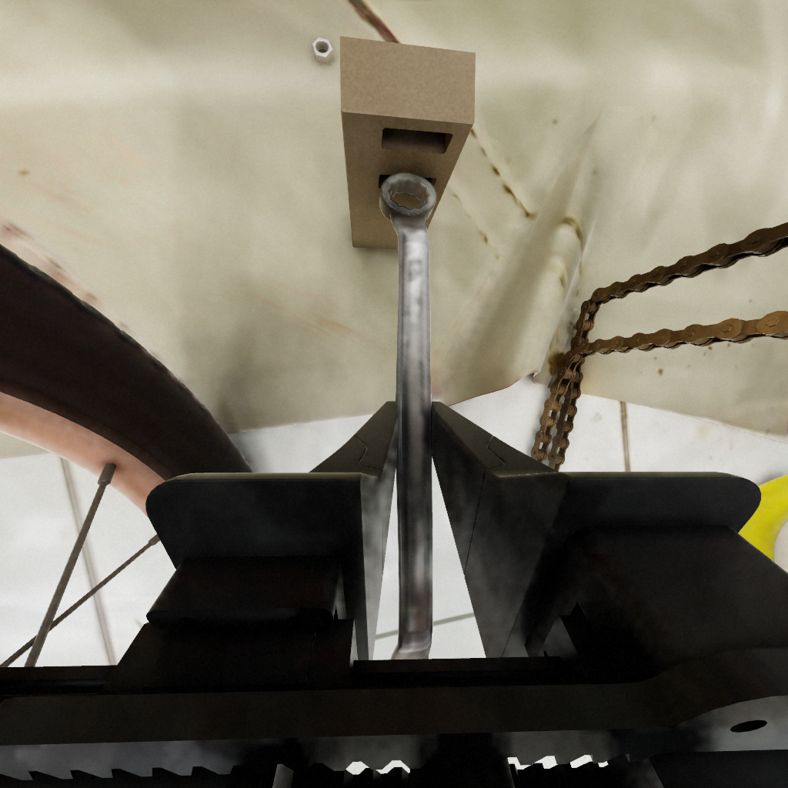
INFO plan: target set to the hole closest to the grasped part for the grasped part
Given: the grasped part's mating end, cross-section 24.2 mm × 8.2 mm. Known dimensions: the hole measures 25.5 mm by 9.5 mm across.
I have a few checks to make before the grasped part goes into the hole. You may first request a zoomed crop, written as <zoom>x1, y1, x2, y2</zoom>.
<zoom>300, 80, 620, 400</zoom>
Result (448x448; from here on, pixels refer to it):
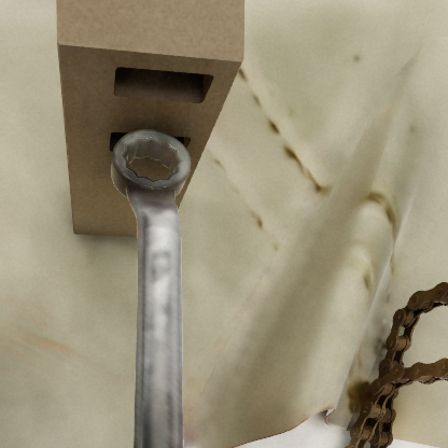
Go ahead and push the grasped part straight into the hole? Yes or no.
No. Swing the grasped part's back end 8 deg further from the camera, pivoting on its leading end. Shift the grasped part 4.3 mm further from the camera. Then guide it straight in.
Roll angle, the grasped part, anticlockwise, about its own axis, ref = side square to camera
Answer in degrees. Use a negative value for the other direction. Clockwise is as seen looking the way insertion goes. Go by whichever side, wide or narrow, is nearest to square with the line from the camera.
-10
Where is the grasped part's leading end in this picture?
(149, 138)
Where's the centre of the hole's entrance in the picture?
(149, 144)
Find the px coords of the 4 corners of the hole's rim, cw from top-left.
(110, 131), (191, 137), (184, 156), (109, 151)
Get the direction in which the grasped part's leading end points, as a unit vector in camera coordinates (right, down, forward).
[0.00, -1.00, 0.08]
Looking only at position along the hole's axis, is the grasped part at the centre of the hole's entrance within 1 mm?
yes
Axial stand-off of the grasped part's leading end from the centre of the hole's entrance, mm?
0.9 mm
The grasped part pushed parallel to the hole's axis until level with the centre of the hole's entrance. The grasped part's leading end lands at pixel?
(149, 135)
